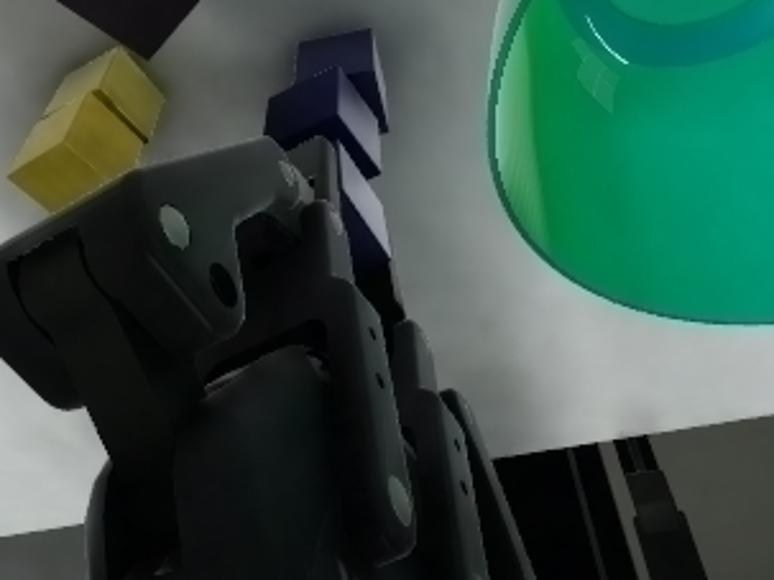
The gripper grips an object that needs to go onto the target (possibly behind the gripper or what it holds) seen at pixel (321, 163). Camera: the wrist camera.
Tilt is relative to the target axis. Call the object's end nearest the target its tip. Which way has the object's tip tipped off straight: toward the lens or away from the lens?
Away from the lens, by 11.1°.

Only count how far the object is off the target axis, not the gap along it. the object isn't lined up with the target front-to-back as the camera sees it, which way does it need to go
forward, toward the camera

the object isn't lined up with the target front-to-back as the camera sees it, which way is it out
back, away from the camera

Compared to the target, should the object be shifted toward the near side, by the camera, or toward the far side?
Toward the near side, 4.7 mm.
